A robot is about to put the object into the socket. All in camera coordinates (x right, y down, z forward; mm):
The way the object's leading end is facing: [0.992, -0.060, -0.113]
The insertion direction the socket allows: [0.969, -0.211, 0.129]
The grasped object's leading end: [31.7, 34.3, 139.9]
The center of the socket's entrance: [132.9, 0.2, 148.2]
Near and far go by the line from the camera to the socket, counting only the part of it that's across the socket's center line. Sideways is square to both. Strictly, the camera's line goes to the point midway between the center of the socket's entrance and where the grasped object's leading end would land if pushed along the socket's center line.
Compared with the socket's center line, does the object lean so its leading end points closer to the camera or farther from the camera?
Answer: closer

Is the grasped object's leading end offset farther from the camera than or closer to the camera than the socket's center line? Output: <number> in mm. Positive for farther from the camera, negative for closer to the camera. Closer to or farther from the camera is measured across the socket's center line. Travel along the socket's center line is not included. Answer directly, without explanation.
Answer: 8.2

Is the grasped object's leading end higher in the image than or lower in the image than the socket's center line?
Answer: lower

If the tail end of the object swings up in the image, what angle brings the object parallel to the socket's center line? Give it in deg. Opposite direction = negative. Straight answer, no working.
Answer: -12
